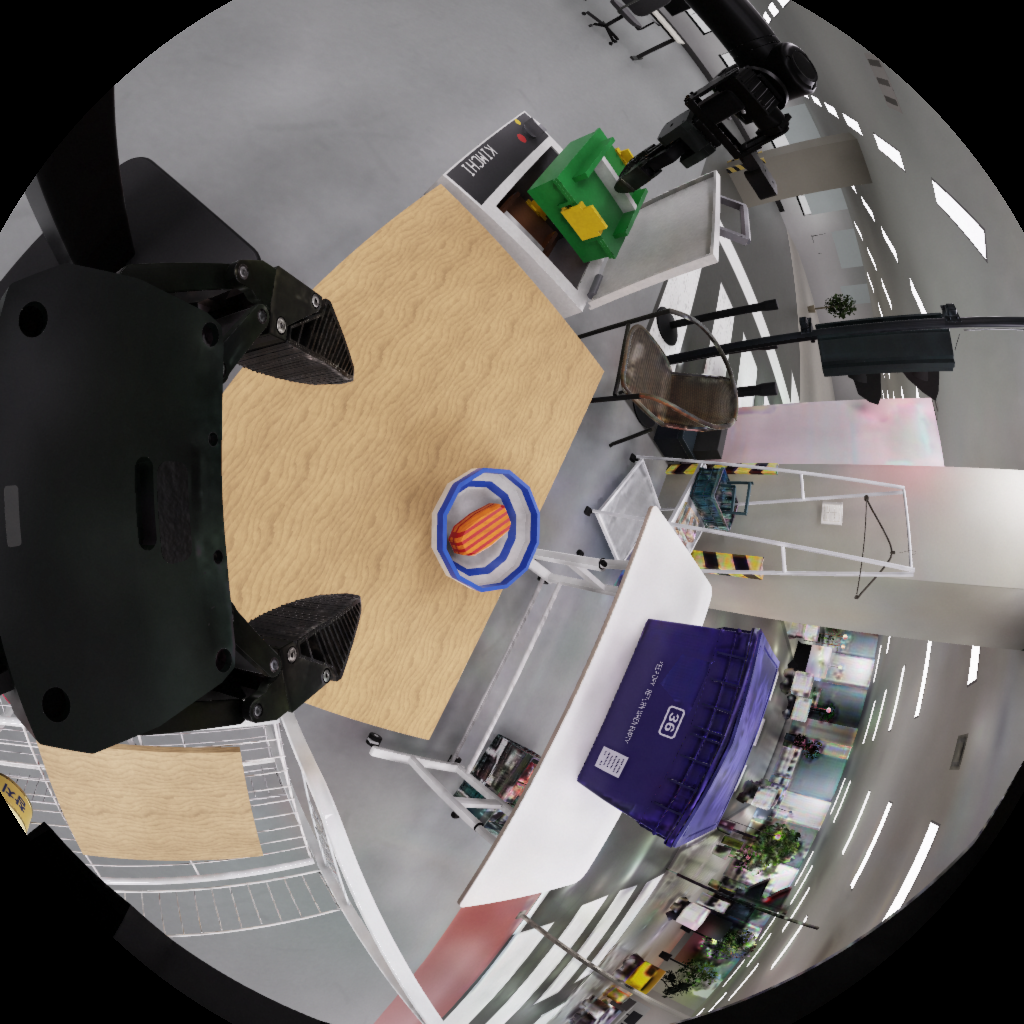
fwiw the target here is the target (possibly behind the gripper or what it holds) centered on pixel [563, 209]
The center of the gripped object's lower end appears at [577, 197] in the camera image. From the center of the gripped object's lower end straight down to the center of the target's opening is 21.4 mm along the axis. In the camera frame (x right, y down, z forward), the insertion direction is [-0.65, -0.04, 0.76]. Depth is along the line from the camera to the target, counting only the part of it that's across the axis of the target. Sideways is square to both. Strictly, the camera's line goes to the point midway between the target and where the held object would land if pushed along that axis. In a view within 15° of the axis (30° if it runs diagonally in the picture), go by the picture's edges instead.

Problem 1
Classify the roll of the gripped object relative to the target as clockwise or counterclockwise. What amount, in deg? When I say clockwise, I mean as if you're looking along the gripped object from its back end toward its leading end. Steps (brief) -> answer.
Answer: Across its leading end, its midline runs from [550, 163] to [601, 230]
Matched to the target, that would run from [551, 163] to [600, 231]
So it's rolled about 1° counterclockwise
So: counterclockwise, 1°
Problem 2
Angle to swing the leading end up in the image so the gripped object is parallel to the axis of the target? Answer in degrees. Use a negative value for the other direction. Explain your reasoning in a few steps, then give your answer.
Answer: Leading end at [577, 197]
50 mm back along its center line: [602, 188]
If it were straight, that would be at [601, 185]
The difference has a component of 3.8 px down in the image
At about 0.62 px/mm, that's 3.8 / 0.62 = 6.1 mm
Its back end leans asin(6.1 / 50) = 7° that way, so its leading end points up in the image
So: -7
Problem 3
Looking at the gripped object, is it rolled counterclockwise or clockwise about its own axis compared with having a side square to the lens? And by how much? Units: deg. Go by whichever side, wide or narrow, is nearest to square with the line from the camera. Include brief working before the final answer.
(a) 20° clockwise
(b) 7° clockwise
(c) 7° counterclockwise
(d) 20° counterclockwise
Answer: Across its leading end, its midline runs from [550, 163] to [601, 230]
Square to the camera, that would run from [557, 159] to [595, 236]
So it's rolled about 20° counterclockwise
So: d
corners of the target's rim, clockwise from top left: [551, 145], [611, 214], [577, 290], [495, 206]
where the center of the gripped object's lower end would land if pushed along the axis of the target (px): [567, 203]
